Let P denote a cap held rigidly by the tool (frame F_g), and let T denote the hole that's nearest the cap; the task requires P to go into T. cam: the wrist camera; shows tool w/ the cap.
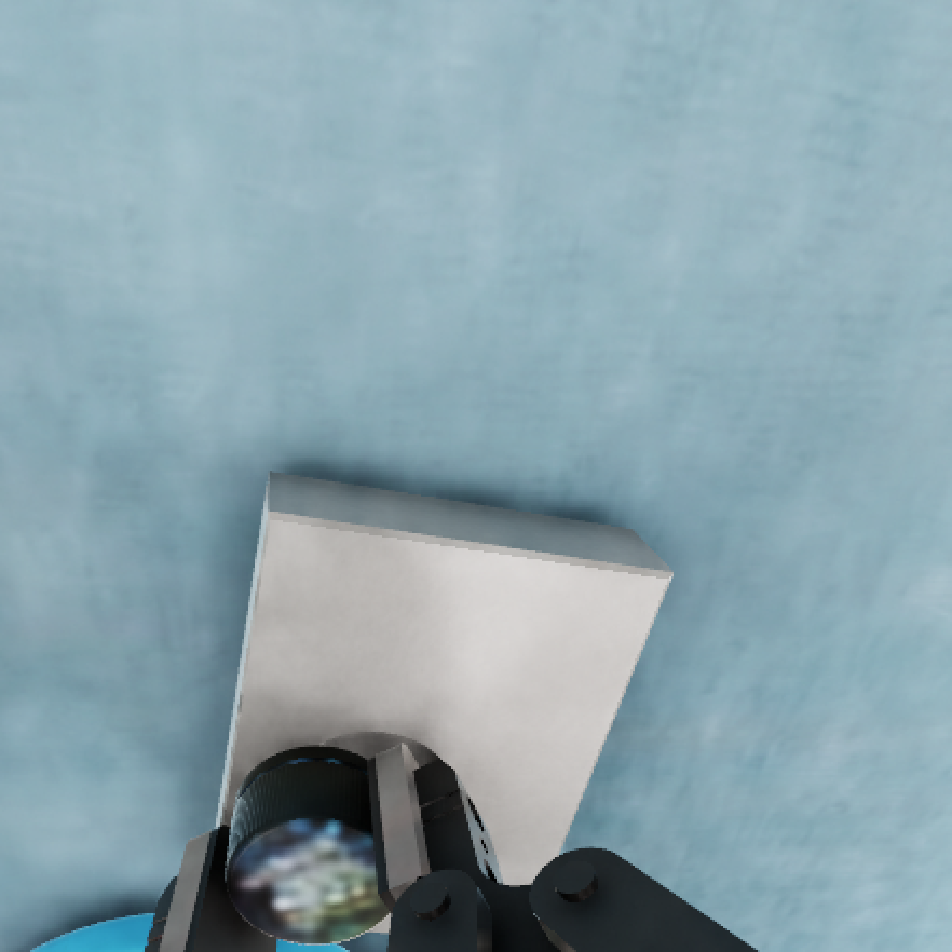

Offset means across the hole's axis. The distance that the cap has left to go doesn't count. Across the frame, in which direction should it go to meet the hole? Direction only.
right
